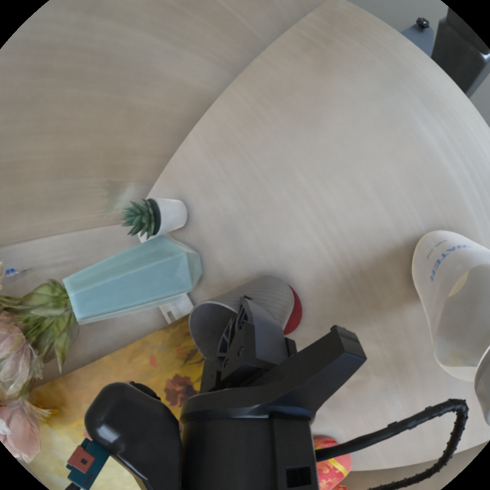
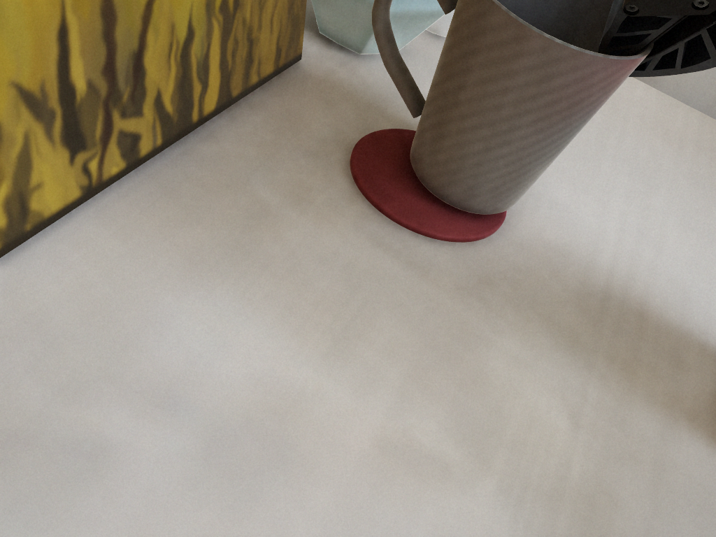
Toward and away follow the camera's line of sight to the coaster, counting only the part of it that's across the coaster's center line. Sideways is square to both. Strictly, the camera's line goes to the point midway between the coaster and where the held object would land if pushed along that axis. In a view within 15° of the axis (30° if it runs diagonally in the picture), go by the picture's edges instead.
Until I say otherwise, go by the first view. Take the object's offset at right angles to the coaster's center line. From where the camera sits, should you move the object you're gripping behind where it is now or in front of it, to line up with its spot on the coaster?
Behind
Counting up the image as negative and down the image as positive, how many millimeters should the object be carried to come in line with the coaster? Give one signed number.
+10.2 mm
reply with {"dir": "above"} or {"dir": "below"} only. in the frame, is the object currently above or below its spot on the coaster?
{"dir": "above"}
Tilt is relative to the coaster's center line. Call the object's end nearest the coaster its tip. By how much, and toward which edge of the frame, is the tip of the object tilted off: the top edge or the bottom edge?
3° toward the top edge
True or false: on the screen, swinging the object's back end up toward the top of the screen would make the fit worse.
False
